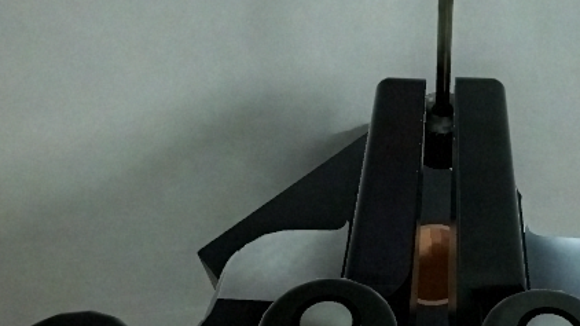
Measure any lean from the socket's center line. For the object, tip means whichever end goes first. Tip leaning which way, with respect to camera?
Toward the camera.
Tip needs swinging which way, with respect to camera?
Away from the camera.
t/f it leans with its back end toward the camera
false
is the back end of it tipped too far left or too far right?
right
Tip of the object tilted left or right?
Left
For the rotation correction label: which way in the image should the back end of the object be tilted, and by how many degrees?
Left, 3°
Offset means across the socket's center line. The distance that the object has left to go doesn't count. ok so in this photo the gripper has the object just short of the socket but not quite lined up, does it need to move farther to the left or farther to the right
farther to the left
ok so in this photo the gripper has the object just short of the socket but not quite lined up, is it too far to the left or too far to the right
too far to the right
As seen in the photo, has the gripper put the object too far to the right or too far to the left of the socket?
It has put it too far to the right.
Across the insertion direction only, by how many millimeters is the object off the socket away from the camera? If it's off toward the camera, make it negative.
+7.9 mm
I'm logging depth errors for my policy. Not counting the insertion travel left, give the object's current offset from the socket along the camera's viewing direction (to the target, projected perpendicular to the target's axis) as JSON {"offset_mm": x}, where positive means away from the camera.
{"offset_mm": 7.9}
